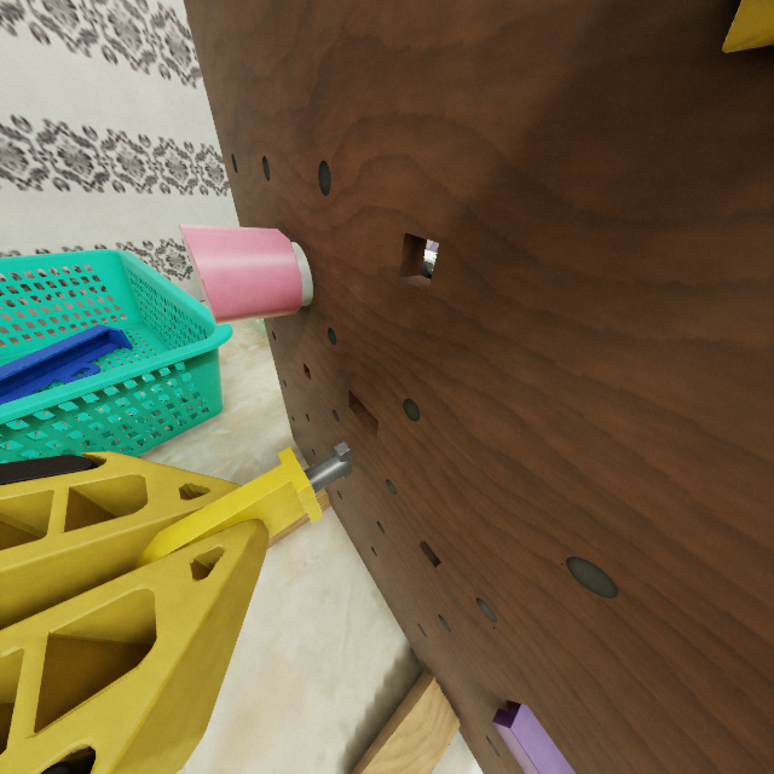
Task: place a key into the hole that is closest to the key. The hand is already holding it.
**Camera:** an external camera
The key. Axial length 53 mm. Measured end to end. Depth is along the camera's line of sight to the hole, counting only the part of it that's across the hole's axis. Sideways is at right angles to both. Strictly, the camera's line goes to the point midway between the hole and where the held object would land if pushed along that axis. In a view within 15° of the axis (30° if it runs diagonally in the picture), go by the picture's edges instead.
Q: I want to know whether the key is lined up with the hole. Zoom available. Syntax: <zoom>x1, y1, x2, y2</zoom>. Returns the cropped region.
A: <zoom>230, 300, 480, 550</zoom>
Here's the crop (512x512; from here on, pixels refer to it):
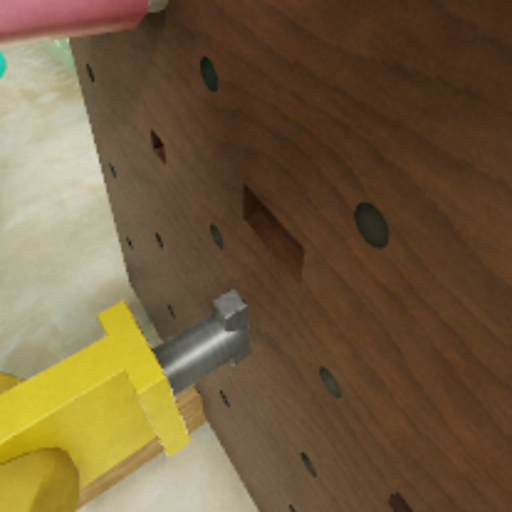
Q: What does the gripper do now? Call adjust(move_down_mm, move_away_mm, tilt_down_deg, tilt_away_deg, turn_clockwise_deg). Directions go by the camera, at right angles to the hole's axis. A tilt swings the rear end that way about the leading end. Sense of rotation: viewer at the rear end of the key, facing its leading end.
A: adjust(-11.1, -5.8, -2, -3, 0)
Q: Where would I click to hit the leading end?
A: [243, 322]
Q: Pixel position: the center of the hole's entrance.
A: [271, 232]
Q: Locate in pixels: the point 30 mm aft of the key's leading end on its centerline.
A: [54, 440]
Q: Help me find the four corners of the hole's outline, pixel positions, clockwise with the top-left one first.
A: [243, 182], [305, 250], [301, 285], [243, 217]
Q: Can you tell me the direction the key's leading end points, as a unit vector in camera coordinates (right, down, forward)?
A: [0.79, -0.39, 0.48]
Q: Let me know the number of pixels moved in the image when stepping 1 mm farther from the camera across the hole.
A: 2.4
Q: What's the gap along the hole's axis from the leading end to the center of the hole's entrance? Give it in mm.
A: 9.3 mm
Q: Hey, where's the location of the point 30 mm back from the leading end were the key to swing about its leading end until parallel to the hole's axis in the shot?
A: [49, 433]
